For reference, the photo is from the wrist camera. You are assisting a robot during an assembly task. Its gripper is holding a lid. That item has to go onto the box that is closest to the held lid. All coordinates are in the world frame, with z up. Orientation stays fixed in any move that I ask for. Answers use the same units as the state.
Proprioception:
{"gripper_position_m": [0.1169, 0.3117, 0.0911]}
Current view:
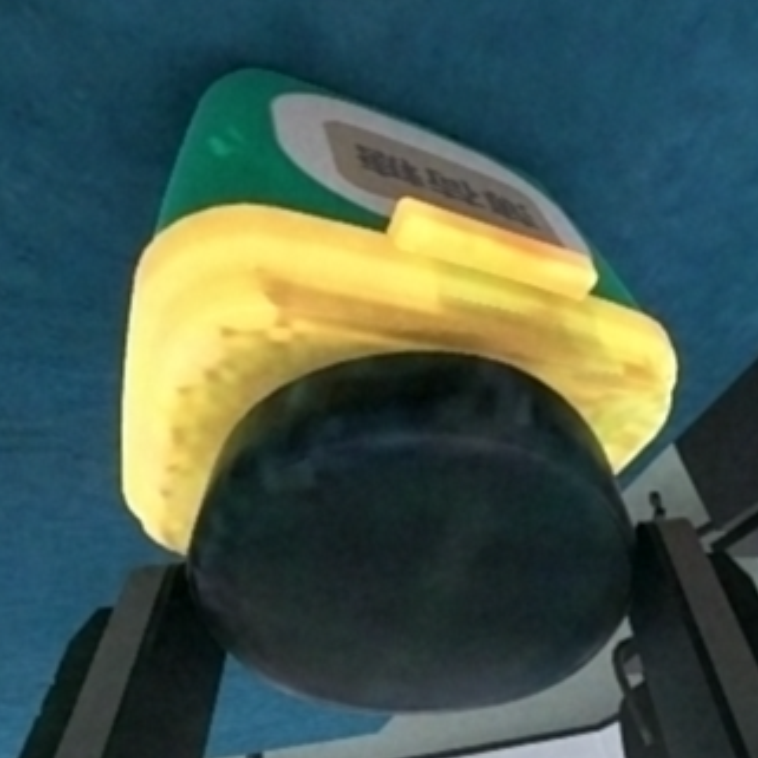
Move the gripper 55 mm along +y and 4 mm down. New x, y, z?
[0.1169, 0.3667, 0.0871]
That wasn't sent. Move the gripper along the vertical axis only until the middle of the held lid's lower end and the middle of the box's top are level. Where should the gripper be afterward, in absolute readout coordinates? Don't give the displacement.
[0.1169, 0.3117, 0.0779]
